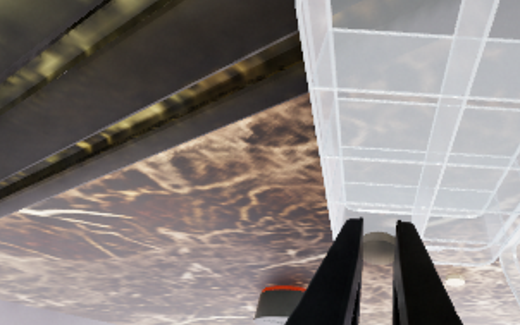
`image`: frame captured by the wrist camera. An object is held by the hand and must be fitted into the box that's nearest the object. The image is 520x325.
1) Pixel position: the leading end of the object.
(379,240)
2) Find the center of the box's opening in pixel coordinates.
(381,184)
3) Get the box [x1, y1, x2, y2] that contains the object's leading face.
[358, 227, 399, 252]
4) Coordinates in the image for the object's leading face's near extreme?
(380,227)
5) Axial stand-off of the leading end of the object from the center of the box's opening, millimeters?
9 mm
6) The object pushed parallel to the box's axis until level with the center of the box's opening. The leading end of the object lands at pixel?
(380,211)
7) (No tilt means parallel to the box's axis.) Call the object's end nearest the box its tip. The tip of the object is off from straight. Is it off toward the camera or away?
away
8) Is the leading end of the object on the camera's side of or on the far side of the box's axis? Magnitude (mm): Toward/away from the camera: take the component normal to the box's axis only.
Far side, 17 mm
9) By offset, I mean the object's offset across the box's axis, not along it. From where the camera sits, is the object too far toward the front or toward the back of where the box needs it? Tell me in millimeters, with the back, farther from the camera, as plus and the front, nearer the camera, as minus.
+17 mm
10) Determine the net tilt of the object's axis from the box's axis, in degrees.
12°
